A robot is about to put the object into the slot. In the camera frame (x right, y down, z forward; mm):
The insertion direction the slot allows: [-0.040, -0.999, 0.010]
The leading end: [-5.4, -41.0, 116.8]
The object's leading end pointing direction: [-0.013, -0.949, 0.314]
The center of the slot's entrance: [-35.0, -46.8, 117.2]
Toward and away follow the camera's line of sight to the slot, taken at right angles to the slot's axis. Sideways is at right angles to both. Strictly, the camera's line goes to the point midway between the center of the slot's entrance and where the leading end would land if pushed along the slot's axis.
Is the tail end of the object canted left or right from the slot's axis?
Left

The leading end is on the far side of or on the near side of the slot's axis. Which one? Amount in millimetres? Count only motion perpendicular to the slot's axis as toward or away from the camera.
5 mm to the near side

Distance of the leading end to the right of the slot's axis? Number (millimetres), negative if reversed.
29

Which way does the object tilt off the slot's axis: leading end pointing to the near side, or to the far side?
Far side
